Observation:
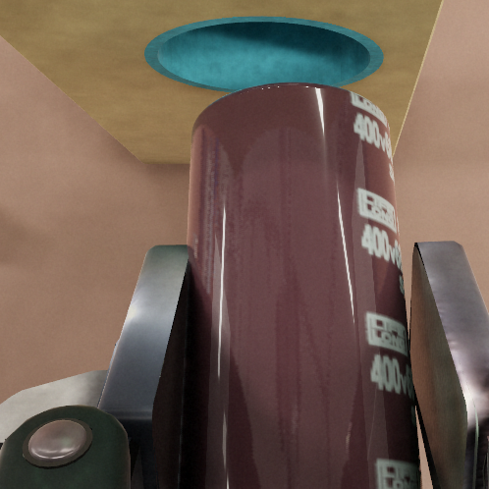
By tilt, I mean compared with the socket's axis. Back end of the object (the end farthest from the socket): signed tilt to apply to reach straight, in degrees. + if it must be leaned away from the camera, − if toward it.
14°
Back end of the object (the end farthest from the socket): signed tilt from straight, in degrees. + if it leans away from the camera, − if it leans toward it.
-14°
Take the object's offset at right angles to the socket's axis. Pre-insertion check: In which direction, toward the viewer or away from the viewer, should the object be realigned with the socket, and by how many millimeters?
Toward the viewer, 2 mm
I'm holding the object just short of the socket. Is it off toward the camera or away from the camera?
It's off away from the camera.
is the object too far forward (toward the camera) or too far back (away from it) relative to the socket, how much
too far back, 2 mm
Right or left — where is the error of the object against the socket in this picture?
Right
